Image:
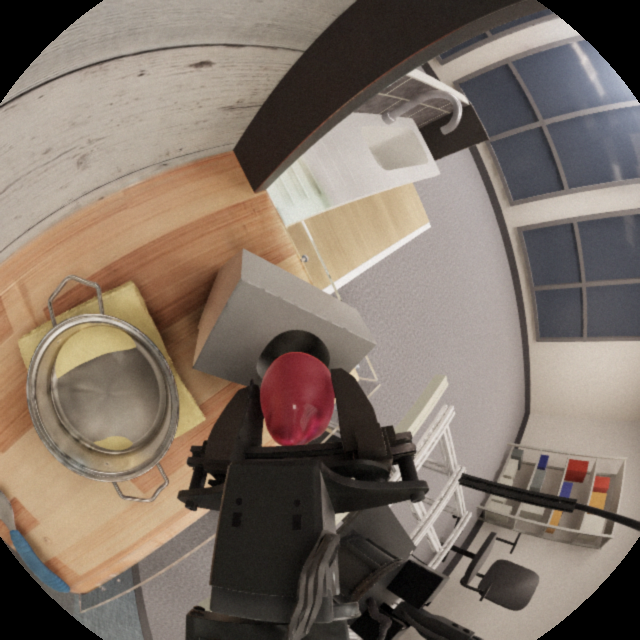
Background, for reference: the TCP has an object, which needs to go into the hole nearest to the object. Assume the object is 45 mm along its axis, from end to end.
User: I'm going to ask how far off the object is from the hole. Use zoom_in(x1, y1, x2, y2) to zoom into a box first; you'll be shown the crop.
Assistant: zoom_in(210, 260, 410, 460)
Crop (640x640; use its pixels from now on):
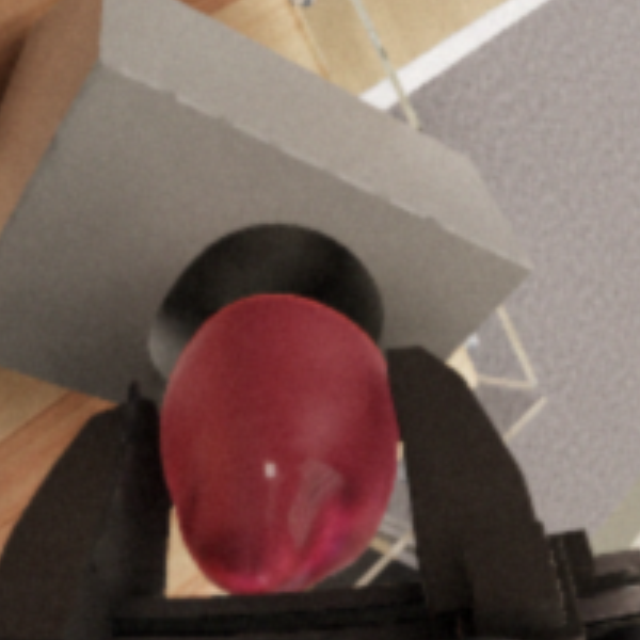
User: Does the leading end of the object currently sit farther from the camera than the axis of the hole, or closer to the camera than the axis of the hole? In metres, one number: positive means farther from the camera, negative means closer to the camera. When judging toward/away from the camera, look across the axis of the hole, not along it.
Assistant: 0.006
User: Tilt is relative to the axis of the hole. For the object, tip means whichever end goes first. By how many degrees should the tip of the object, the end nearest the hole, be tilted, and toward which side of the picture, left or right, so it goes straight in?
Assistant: 11° to the left
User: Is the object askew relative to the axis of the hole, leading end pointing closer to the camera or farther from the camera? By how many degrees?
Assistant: farther, 7°
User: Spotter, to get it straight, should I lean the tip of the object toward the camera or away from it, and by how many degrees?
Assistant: Toward the camera, 7°
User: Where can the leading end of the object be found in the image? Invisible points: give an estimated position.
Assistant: [280, 390]
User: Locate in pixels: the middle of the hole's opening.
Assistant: [268, 323]
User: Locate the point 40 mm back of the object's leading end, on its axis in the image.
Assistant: [273, 580]
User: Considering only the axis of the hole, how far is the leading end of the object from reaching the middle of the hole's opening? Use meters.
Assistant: 0.011 m
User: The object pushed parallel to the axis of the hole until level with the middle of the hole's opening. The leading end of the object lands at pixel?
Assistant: [270, 346]
